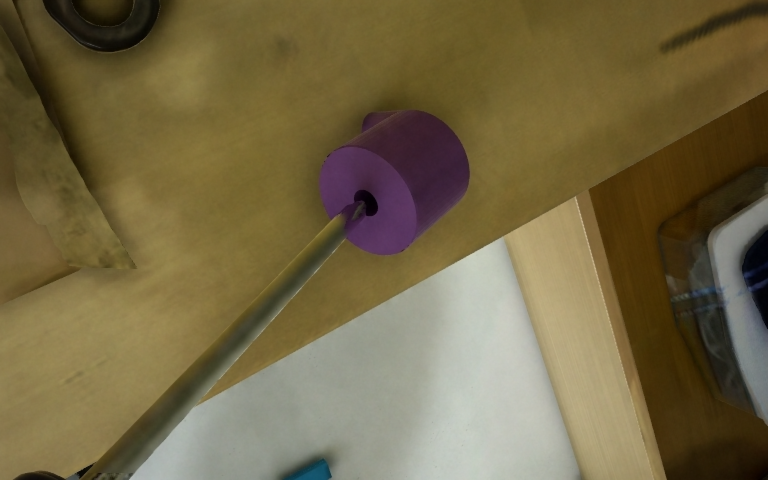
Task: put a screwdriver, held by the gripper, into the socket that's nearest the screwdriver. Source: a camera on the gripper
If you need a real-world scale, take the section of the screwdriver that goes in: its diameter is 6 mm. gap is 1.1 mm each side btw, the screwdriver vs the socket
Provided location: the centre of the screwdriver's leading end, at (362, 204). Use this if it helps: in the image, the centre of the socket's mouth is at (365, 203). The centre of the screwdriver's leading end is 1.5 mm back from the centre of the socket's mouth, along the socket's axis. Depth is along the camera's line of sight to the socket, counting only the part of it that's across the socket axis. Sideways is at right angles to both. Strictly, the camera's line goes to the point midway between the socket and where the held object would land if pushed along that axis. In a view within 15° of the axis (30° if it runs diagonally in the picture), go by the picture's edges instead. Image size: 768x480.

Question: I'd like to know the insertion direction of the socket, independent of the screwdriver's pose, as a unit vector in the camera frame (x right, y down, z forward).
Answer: [0.57, -0.47, 0.68]

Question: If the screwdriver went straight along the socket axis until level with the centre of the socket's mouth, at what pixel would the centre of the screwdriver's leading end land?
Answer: (365, 201)

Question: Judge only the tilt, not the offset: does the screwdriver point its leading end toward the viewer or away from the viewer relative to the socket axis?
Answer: Away

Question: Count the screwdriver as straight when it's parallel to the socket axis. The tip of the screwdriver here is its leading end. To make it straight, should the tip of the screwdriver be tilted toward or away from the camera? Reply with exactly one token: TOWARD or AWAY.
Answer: TOWARD

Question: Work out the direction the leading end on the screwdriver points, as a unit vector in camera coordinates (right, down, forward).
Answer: [0.41, -0.51, 0.75]

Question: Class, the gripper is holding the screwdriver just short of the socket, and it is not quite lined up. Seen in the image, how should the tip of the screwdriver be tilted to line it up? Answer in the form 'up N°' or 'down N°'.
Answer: down 7°

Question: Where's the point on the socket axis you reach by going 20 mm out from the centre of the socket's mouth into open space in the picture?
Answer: (320, 236)
